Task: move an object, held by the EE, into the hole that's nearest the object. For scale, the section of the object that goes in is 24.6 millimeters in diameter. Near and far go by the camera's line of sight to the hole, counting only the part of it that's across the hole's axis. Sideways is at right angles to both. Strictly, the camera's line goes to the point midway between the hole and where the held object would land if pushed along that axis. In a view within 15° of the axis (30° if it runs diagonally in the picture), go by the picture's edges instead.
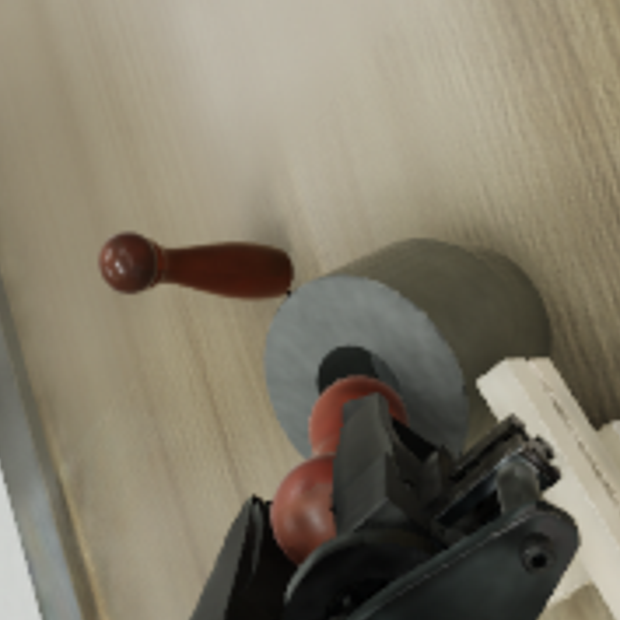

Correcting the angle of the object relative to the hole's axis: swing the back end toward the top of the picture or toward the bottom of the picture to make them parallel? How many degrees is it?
up, 17 degrees
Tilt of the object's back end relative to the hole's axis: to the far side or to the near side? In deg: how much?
near side, 21 degrees
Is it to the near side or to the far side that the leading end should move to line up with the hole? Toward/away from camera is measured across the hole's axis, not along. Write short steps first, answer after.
Leading end at (361, 415), hole at (359, 394)
Gap along the axis ≈ 6.9 mm
Pushed straight in, it lands at (376, 405)
Its miss has a component of 8.3 px to the near side
Scale that way ≈ 2.93 px/mm
Offset = 8.3 / 2.93 = 2.8 mm
Final answer: far side
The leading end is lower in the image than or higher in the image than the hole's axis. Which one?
lower
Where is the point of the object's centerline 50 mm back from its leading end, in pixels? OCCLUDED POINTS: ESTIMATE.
(335, 522)
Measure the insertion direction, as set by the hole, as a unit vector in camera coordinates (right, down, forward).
[0.55, -0.39, 0.74]
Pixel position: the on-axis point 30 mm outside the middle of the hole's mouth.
(290, 440)
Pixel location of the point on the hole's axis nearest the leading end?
(344, 404)
